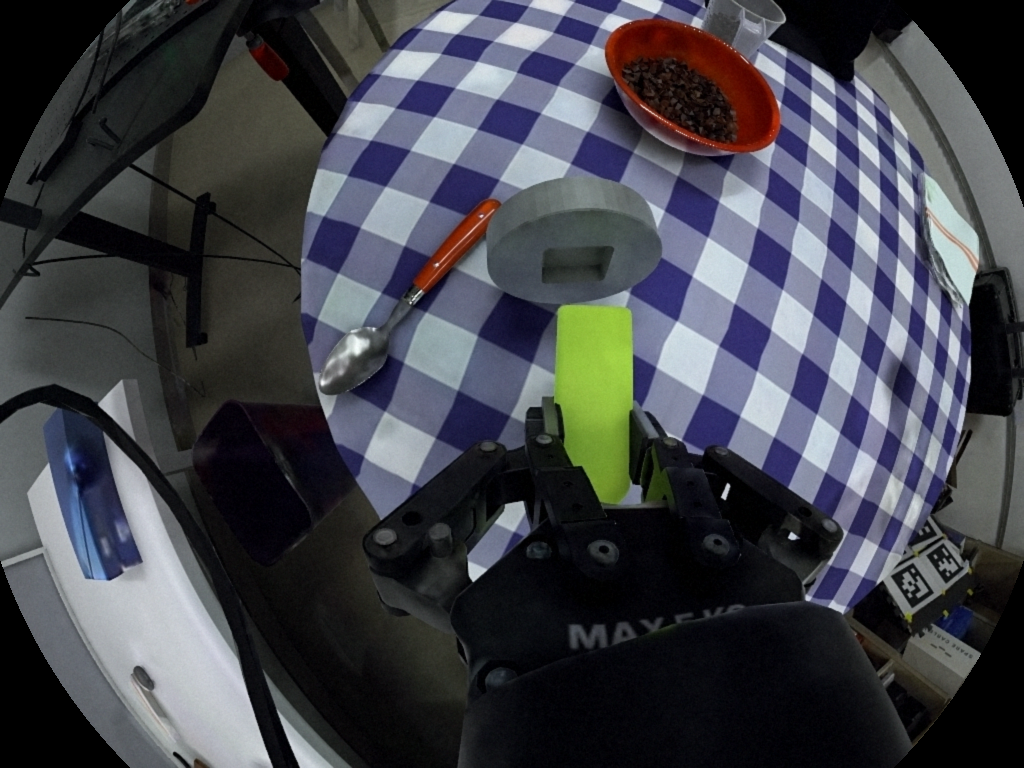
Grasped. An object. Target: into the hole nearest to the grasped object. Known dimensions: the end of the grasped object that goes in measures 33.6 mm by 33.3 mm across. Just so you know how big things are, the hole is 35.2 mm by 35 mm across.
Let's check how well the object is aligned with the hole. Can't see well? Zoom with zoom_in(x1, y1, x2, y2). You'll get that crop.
zoom_in(390, 230, 710, 550)
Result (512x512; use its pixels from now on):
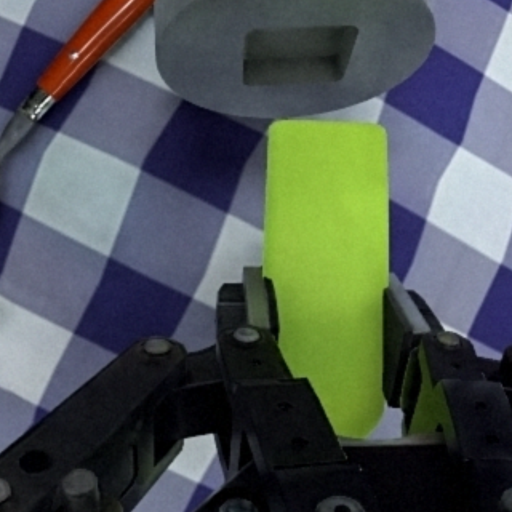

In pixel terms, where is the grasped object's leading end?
(324, 140)

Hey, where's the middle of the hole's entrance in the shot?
(297, 57)

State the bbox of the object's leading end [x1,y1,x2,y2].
[269, 116, 385, 161]

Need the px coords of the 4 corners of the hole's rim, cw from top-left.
(244, 29), (361, 25), (342, 81), (242, 86)

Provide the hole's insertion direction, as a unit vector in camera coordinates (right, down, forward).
[-0.06, -0.97, 0.24]

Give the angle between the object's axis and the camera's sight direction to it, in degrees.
67.4 deg

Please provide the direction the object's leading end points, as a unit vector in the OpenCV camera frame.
[0.07, -0.98, 0.21]

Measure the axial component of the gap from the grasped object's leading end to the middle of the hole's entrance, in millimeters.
30 mm

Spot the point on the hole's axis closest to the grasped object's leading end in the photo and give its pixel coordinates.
(310, 141)

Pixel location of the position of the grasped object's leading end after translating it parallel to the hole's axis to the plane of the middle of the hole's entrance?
(311, 56)

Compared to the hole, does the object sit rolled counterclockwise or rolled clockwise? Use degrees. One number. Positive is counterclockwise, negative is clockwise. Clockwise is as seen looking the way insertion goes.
5.3

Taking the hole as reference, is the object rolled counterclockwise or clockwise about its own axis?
Counterclockwise

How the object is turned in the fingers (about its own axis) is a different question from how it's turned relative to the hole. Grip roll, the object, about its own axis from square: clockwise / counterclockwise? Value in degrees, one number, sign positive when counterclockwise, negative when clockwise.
7.4

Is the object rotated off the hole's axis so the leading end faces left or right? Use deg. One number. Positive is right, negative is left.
7.8

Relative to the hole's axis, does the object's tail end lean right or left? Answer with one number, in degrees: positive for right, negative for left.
-7.8

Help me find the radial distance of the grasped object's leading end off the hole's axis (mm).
5 mm
